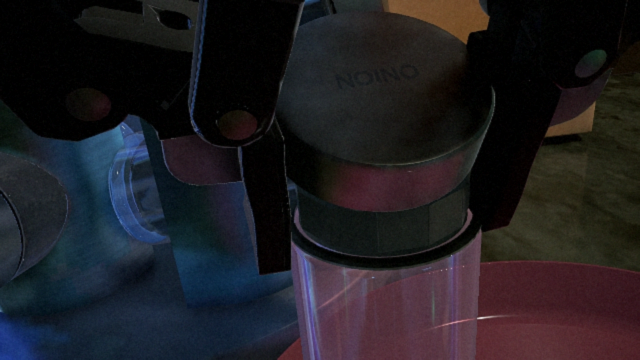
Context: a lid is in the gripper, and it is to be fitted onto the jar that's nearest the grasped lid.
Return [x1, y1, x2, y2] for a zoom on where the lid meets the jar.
[220, 0, 530, 310]
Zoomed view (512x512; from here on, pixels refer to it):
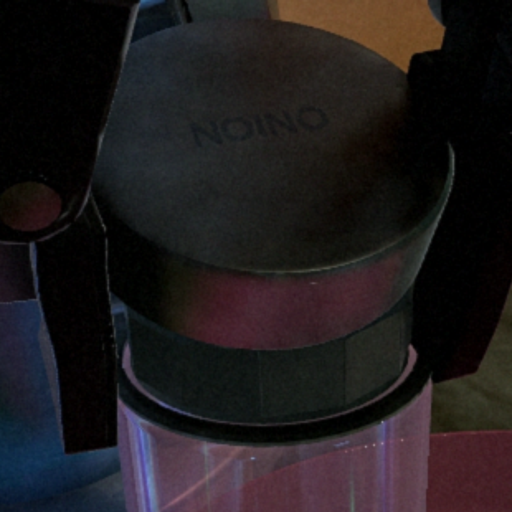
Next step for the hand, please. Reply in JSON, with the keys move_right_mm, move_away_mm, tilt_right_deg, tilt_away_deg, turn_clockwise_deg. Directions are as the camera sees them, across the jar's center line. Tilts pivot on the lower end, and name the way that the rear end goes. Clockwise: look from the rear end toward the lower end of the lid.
{"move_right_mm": 1.5, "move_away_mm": 1.2, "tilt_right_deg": -8, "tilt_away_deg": 26, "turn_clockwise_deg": 0}
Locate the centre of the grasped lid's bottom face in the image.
(249, 206)
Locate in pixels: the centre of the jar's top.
(264, 280)
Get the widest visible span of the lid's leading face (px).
356 px
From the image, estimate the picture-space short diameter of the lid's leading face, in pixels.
255 px
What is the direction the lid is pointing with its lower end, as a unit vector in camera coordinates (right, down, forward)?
[-0.03, 0.62, 0.79]
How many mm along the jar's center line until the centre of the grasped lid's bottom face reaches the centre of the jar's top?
10.7 mm
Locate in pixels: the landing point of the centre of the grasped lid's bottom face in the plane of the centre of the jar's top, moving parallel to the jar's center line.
(253, 284)
